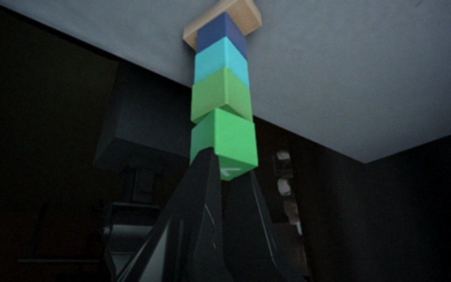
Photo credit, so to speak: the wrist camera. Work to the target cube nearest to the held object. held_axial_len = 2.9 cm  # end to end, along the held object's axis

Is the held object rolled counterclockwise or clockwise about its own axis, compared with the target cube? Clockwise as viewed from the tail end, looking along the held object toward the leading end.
counterclockwise

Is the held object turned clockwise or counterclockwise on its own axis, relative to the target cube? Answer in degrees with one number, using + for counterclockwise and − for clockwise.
18

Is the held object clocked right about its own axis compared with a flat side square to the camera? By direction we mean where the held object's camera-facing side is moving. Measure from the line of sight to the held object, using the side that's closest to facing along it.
yes

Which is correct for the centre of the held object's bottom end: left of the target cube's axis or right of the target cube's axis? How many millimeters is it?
0 mm

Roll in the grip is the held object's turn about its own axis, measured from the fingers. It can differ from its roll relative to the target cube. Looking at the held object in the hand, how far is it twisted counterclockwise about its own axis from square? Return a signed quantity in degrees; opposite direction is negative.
15

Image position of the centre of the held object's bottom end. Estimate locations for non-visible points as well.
(222, 126)

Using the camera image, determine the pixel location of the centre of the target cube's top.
(222, 123)

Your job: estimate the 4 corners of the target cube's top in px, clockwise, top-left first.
(189, 121), (227, 102), (254, 124), (218, 139)

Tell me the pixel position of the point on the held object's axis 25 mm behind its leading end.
(223, 162)

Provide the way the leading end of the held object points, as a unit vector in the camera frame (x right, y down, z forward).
[-0.02, -0.87, 0.49]

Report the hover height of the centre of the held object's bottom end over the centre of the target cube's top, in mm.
2 mm

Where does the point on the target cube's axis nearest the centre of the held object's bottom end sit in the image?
(222, 125)

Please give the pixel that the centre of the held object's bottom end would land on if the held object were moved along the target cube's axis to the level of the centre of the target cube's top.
(222, 123)
